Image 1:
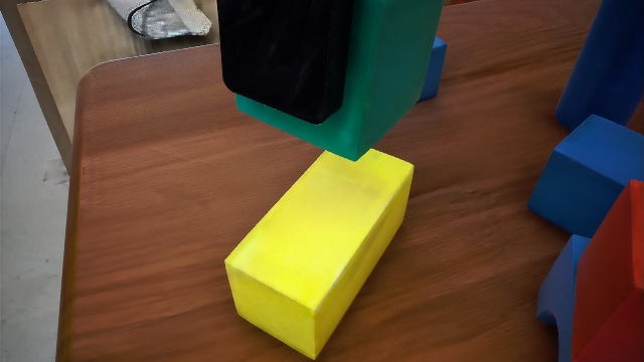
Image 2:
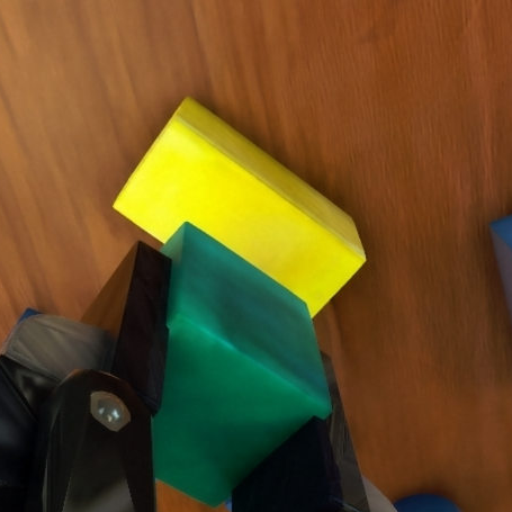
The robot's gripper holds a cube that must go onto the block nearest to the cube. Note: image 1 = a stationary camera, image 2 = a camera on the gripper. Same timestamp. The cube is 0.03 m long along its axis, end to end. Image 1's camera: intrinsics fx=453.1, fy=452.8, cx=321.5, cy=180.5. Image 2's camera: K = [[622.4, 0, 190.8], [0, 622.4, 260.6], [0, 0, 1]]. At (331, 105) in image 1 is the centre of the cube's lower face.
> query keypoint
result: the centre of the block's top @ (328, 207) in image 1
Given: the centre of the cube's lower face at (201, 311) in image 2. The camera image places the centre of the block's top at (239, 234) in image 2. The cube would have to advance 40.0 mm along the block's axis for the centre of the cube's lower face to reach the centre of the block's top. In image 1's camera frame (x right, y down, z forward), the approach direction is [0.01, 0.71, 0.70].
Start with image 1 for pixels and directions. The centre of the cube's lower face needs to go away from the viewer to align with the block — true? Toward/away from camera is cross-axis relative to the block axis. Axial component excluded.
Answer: Yes
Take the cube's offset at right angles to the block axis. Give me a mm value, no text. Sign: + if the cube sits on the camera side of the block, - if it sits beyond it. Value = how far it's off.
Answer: 6.6
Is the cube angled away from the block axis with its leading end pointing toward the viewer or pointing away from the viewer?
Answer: Toward
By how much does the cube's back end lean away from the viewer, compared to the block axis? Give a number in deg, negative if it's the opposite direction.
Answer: 4
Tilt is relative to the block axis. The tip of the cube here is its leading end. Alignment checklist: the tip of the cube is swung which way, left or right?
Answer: left
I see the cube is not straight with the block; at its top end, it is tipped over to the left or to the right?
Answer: It is tipped to the right.
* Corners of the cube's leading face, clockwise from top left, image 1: (234, 110), (314, 61), (420, 100), (355, 165)
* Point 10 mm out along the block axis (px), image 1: (328, 182)
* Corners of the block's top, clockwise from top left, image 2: (174, 117), (369, 260), (296, 335), (110, 207)
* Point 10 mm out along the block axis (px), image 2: (238, 250)
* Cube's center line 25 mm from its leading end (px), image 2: (199, 400)
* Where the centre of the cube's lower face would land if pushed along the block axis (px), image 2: (213, 233)
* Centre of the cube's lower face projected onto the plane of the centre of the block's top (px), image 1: (330, 225)
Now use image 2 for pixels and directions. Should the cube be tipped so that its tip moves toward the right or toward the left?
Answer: Its tip should move toward the right.
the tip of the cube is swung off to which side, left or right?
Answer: left
